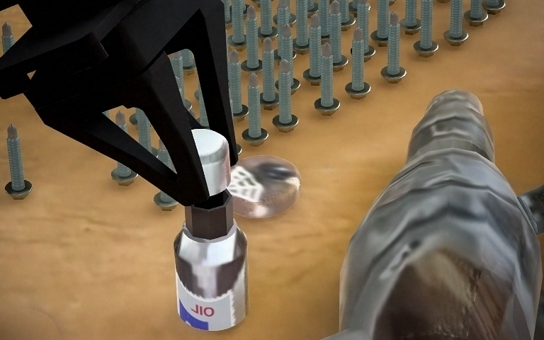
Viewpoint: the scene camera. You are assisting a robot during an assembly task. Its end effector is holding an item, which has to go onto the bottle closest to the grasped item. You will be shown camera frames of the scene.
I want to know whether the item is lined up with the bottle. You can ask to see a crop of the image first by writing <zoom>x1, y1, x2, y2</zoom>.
<zoom>150, 130, 260, 240</zoom>
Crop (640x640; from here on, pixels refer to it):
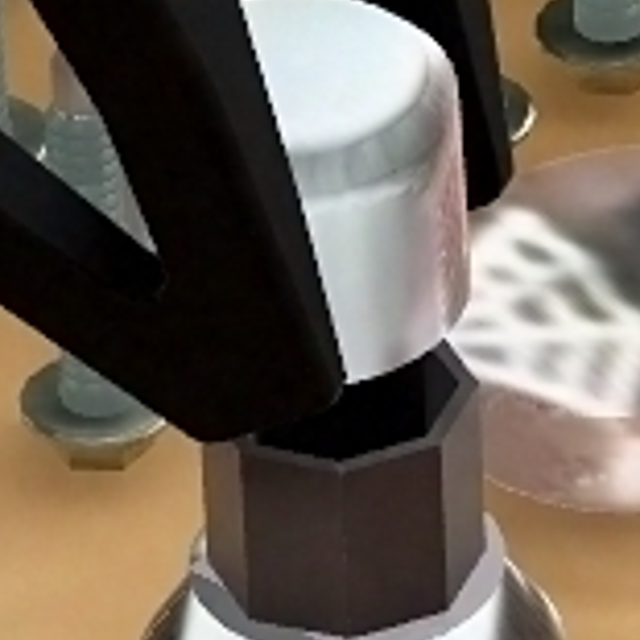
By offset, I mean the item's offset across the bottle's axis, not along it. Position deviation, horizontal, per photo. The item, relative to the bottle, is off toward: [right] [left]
Left
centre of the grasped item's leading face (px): (297, 289)
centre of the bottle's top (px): (338, 388)
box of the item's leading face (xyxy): [124, 187, 471, 394]
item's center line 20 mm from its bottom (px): (287, 78)
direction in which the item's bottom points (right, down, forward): [0.02, 0.81, 0.59]
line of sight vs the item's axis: 54°
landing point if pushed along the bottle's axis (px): (302, 391)
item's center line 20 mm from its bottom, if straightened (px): (286, 76)
